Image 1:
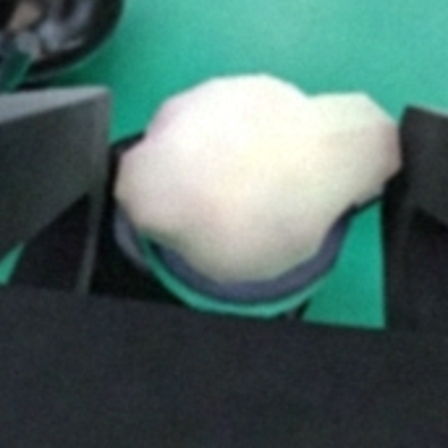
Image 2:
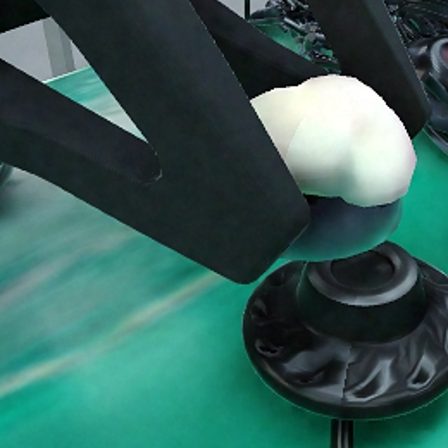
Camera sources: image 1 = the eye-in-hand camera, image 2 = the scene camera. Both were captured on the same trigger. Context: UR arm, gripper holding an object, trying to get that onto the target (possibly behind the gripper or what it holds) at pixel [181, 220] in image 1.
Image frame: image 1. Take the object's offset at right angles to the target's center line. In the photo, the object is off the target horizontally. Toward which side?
The right side
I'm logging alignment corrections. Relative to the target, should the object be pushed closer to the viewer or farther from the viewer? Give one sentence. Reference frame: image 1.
It should be pushed farther from the viewer.
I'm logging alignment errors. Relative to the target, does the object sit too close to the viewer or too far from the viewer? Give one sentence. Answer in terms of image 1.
It sits too close to the viewer.
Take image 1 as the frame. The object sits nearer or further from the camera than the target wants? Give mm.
Nearer, 4 mm.
